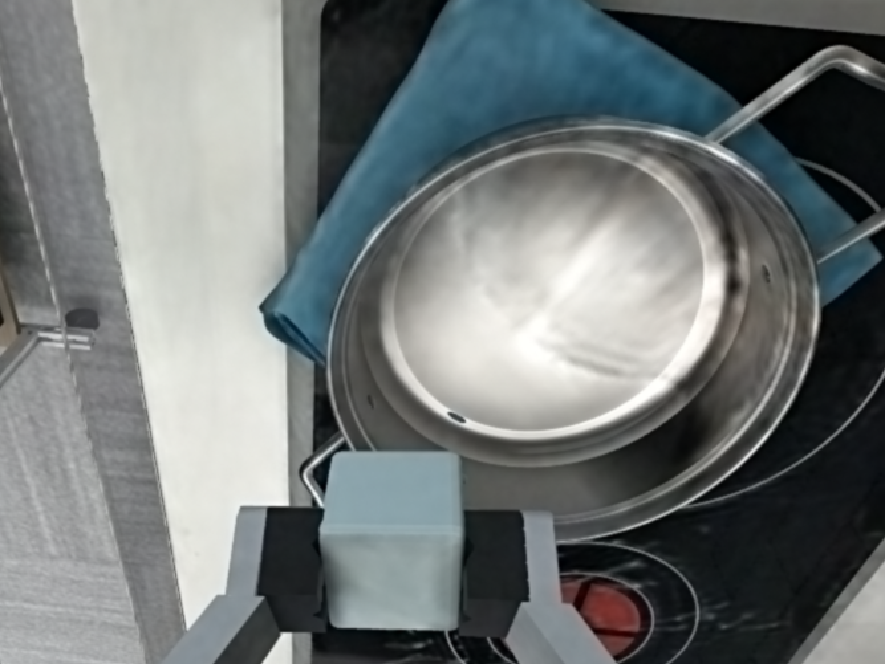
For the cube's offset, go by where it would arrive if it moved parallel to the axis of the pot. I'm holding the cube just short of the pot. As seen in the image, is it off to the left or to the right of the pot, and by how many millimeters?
To the left, 33.7 mm
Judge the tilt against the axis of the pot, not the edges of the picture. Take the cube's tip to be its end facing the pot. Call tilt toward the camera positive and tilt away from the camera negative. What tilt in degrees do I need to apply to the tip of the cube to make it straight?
+2°
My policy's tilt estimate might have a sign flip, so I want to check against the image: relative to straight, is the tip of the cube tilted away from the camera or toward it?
The tip is tilted away from the camera.
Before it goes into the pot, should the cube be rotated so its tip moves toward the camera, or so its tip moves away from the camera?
It should be rotated so its tip moves toward the camera.
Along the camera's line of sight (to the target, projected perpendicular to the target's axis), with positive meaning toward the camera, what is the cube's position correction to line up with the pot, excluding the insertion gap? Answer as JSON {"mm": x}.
{"mm": 5.1}
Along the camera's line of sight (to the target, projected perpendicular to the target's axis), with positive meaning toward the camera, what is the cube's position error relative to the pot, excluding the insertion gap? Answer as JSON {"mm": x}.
{"mm": -5.1}
